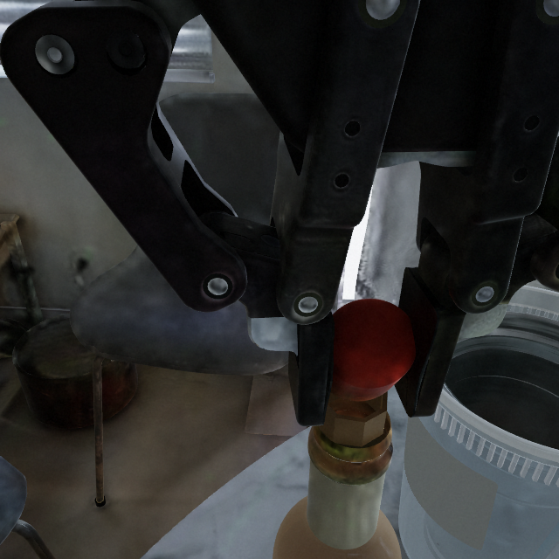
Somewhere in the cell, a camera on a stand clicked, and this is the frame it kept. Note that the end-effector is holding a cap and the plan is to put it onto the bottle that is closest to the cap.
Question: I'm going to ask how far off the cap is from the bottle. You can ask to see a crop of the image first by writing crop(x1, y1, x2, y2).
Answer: crop(260, 250, 460, 450)
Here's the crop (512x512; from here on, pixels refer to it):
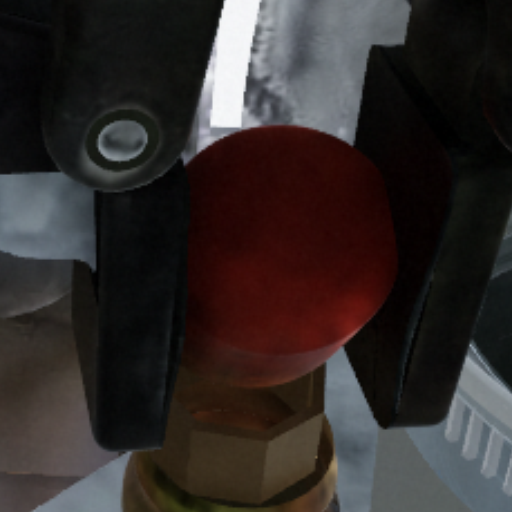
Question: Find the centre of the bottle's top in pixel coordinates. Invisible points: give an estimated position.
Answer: (236, 371)
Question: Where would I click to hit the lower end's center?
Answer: (250, 276)
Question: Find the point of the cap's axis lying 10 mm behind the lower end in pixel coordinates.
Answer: (269, 244)
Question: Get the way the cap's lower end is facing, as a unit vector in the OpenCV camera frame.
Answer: [-0.05, 0.46, 0.89]
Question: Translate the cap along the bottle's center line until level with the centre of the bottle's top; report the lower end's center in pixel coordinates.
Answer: (240, 364)
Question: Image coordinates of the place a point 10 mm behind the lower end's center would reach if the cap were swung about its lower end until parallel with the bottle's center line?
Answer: (259, 202)
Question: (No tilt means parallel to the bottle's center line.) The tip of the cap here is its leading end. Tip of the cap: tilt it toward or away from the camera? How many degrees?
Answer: Toward, 30°
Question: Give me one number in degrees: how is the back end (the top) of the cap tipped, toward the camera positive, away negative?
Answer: +30°
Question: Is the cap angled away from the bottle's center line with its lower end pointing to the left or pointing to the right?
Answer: left
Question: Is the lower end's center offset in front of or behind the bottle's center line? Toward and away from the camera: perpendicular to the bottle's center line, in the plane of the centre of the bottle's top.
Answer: behind
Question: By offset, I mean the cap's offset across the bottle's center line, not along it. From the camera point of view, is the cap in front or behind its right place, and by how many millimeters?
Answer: Behind, 1.1 mm
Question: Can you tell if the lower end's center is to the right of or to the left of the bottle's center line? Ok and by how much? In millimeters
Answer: right, 0.3 mm
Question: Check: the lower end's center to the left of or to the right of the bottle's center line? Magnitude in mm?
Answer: right, 0.3 mm
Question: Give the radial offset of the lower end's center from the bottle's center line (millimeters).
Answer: 1.2 mm
